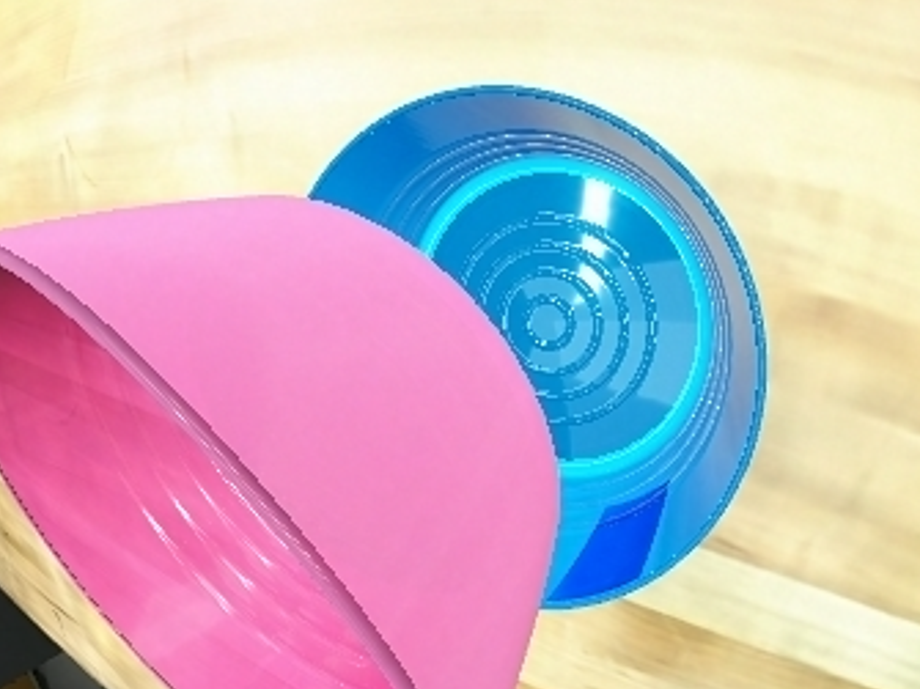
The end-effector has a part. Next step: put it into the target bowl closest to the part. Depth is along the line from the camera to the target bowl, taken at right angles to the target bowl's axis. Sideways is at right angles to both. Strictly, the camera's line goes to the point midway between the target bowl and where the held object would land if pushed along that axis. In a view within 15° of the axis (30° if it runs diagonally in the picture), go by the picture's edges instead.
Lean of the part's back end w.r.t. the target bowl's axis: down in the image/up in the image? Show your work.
Leading end at (335,428)
50 mm back along its center line: (137,600)
If it were straight, that would be at (125,544)
The difference has a component of 56.0 px down in the image
At about 6.62 px/mm, that's 56.0 / 6.62 = 8.5 mm
Its back end leans asin(8.5 / 50) = 10° that way, so its leading end points up in the image
=> down

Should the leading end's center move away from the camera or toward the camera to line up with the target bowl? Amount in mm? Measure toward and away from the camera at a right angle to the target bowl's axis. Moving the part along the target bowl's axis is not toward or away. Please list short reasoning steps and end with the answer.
Leading end at (335,428), target bowl at (486,367)
Gap along the axis ≈ 31.5 mm
Pushed straight in, it lands at (416,383)
Its miss has a component of 68.6 px away from the camera
Scale that way ≈ 3.79 px/mm
Offset = 68.6 / 3.79 = 18.1 mm
=> toward, 18.1 mm

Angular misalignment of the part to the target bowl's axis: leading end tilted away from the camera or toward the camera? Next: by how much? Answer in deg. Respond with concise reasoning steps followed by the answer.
If it were straight, the part would be seen about 43° from end-on
It's seen about 56° from end-on
Its back end leans 56 - 43 = 13° away from the camera, so its leading end points toward the camera
=> toward, 13 degrees
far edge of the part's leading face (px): (243,477)
